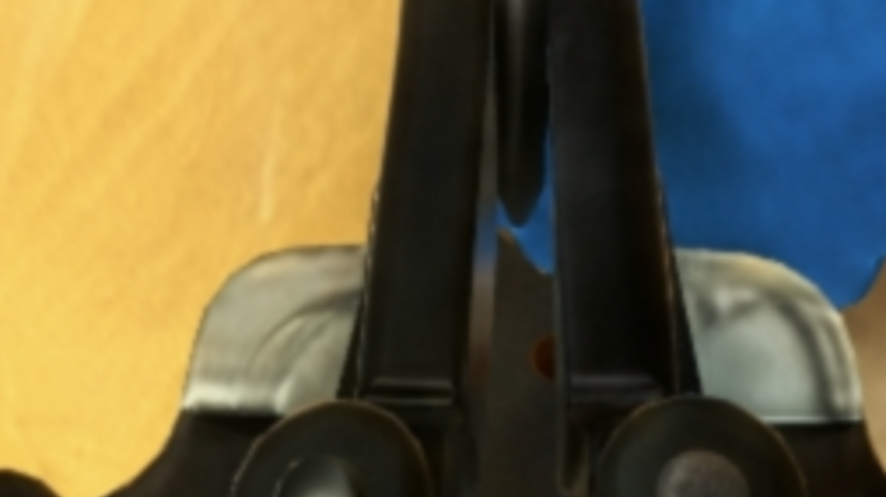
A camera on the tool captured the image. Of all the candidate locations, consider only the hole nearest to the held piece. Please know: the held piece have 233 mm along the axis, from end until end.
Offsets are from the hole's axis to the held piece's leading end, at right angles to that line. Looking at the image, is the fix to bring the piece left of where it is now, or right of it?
The fix is to bring it right.

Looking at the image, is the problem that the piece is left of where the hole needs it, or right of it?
It's left of it.

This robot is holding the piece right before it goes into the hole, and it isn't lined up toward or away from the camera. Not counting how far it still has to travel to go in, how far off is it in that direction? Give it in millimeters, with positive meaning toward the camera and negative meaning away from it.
+4.4 mm

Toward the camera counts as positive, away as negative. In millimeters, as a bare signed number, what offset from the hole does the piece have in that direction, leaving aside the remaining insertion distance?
4.4

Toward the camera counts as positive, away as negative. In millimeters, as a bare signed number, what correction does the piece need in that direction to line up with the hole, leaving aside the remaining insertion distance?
-4.4

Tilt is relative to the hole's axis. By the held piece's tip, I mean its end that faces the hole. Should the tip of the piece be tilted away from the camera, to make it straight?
Yes

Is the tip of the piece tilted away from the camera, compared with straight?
No

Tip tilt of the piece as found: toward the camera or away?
As found, the tip is tilted 6° toward the camera.
